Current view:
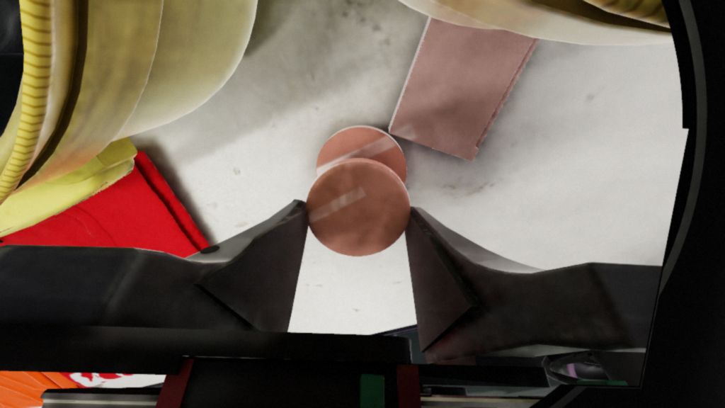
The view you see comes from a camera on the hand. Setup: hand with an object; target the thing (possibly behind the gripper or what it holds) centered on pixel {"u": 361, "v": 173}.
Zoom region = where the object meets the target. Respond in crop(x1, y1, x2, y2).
crop(280, 80, 500, 300)
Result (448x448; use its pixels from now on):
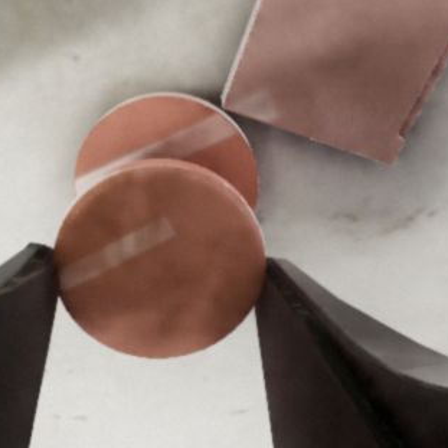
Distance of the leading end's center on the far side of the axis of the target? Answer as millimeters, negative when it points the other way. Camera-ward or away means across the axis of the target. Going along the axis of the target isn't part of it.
10
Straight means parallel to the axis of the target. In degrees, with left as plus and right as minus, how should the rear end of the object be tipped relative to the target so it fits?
+5°
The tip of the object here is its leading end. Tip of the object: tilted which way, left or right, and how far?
5° to the left
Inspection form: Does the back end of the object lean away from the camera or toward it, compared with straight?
The back end leans 7° toward the camera.
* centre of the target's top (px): [165, 189]
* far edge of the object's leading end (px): [147, 344]
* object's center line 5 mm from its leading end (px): [160, 266]
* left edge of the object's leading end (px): [56, 246]
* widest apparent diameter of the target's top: 186 px
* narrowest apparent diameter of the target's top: 170 px
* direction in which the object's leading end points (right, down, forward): [-0.04, -0.41, 0.91]
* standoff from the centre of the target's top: 25 mm
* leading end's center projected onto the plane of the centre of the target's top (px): [165, 219]
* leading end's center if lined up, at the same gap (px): [159, 226]
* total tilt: 8°
